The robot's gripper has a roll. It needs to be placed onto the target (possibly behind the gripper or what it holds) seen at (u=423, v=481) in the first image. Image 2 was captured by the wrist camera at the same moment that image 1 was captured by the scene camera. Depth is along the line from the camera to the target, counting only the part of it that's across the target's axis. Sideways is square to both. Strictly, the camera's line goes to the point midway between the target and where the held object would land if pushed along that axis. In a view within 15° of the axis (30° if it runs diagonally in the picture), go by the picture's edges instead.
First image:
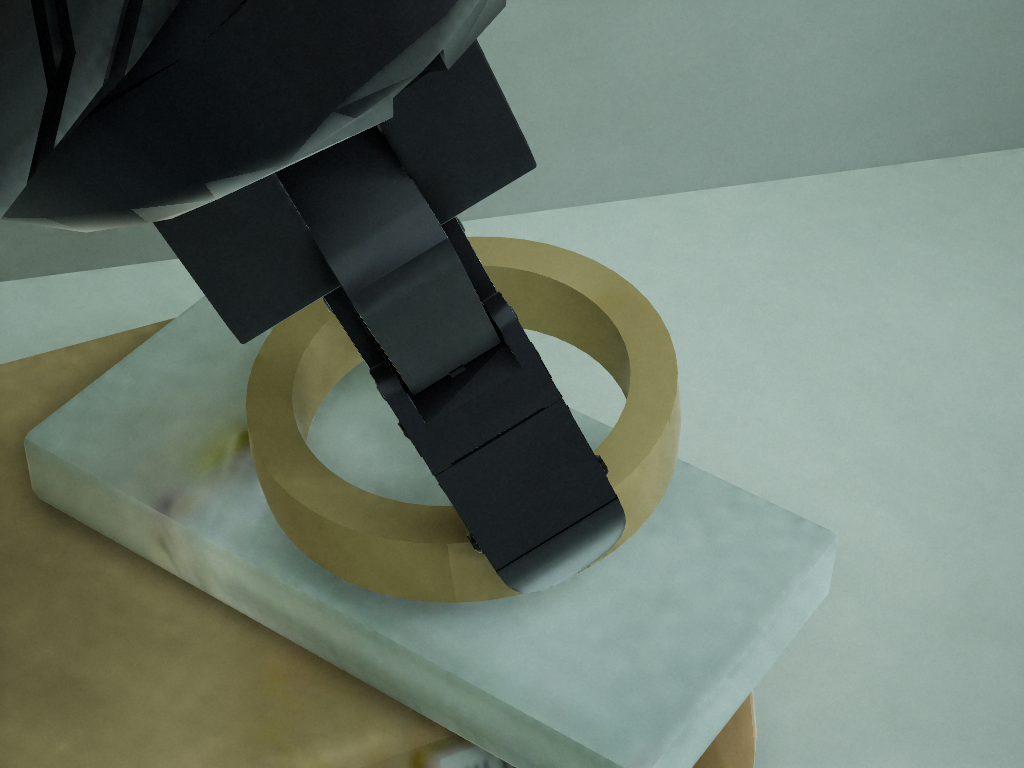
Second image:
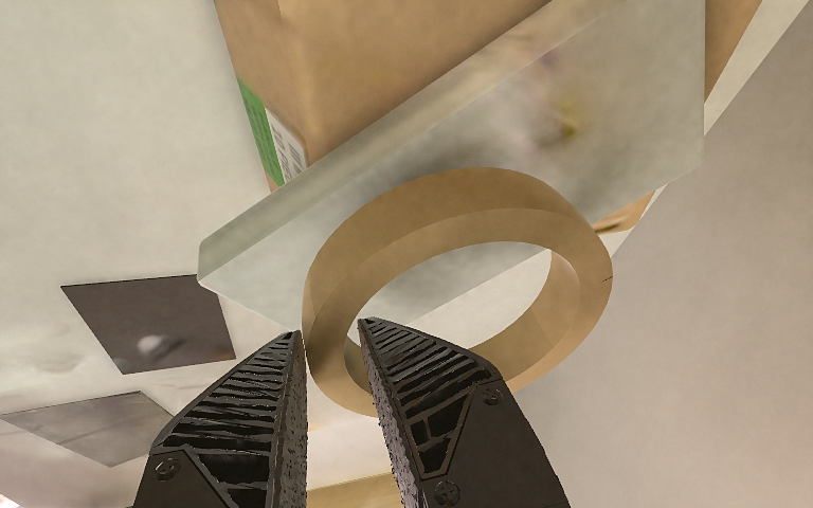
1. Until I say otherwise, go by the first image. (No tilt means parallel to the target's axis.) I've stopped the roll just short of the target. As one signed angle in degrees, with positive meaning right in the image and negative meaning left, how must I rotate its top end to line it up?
6°
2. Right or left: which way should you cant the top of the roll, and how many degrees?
Right, 6 degrees
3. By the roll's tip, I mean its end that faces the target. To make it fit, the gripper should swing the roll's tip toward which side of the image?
Left
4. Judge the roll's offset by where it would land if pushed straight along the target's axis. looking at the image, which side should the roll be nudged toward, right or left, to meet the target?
left
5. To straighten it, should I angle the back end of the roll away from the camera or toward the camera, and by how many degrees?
Away from the camera, 3 degrees
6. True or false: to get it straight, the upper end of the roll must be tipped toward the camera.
False
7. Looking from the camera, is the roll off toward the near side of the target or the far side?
Near side
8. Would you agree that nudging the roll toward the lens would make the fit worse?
Yes
